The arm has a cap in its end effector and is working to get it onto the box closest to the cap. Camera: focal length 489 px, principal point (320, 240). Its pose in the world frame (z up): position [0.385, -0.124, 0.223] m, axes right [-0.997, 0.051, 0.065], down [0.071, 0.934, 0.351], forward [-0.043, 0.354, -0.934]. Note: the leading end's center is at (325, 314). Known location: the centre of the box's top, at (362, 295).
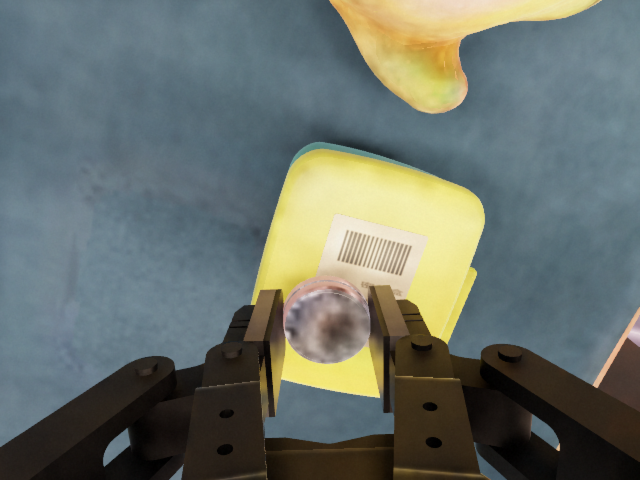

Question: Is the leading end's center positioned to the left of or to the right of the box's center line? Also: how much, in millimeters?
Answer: 13.6 mm left

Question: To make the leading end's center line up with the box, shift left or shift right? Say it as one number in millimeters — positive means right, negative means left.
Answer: 13.6

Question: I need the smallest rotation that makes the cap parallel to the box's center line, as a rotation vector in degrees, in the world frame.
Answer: [-1, -4, 0]

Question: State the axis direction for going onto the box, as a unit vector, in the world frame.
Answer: [0.00, 0.00, -1.00]

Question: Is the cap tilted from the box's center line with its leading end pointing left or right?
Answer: Right

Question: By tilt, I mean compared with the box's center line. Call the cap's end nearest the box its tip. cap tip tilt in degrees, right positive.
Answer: 4
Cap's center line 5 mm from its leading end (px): (325, 322)
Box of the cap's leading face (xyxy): [282, 275, 368, 351]
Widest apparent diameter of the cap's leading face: 86 px
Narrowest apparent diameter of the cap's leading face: 76 px
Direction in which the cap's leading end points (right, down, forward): [0.00, -0.34, 0.94]
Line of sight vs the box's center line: 28°
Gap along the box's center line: 11.8 mm
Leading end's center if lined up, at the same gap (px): (367, 311)
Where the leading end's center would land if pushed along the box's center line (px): (323, 298)
